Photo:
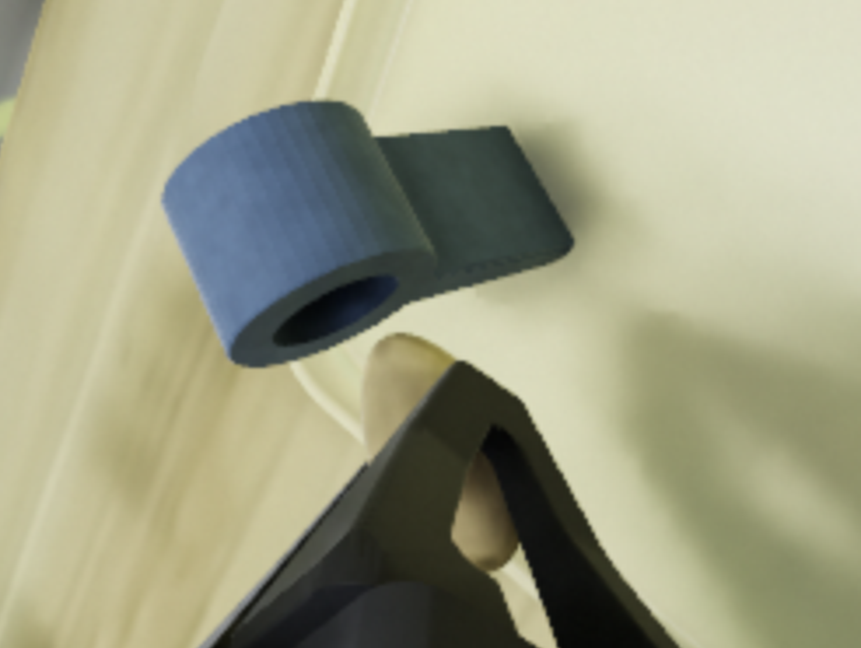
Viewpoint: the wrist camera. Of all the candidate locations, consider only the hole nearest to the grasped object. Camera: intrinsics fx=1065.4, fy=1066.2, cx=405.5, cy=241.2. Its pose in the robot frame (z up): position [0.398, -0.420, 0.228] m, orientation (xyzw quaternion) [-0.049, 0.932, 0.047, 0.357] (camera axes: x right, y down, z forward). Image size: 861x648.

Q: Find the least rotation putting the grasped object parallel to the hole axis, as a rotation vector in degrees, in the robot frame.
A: [1, 1, 1]
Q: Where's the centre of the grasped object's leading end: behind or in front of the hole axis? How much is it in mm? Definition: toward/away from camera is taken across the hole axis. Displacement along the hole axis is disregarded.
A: 5.7 mm in front
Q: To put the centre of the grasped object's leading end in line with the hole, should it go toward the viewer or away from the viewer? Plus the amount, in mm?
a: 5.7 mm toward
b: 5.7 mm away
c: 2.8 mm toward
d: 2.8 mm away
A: b
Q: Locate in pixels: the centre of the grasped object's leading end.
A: (385, 336)
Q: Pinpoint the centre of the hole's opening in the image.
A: (335, 311)
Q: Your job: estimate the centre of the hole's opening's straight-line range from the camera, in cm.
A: 19.2 cm
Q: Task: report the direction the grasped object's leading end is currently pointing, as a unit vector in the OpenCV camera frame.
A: [-0.44, -0.85, 0.31]
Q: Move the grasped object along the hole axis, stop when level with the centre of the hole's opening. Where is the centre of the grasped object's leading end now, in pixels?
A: (361, 287)
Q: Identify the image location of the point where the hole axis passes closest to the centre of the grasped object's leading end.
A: (359, 359)
